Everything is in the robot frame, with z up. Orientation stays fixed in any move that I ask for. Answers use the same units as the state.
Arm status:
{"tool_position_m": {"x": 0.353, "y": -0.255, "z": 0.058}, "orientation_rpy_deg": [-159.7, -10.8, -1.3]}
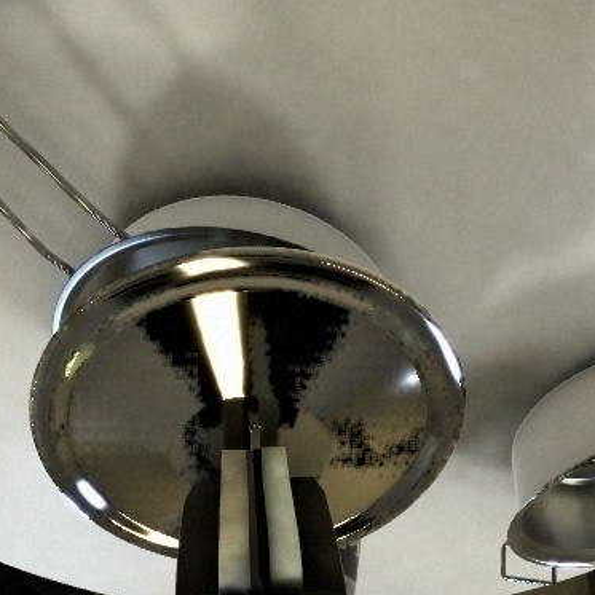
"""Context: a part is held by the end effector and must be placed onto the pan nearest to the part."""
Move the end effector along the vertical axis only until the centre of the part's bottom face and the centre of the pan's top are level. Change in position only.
{"x": 0.000, "y": 0.000, "z": -0.022}
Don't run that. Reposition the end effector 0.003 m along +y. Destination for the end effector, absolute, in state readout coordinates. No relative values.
{"x": 0.353, "y": -0.252, "z": 0.058}
